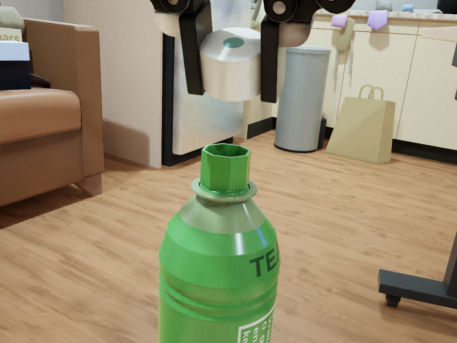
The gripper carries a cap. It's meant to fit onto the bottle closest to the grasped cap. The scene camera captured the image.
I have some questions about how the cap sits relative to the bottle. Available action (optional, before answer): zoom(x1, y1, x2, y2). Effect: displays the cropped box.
zoom(130, 20, 330, 220)
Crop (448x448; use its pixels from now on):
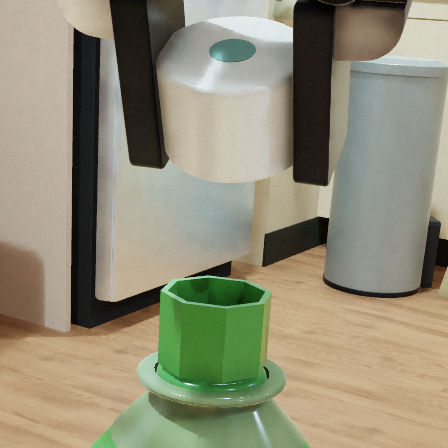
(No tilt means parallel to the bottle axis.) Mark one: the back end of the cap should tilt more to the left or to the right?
right
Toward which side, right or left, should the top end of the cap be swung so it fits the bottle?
right
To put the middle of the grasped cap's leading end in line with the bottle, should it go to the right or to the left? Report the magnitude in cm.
0.2 cm left
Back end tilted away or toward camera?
toward
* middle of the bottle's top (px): (216, 291)
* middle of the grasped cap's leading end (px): (236, 142)
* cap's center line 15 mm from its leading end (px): (233, 77)
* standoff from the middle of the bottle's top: 3.2 cm
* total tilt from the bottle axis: 26°
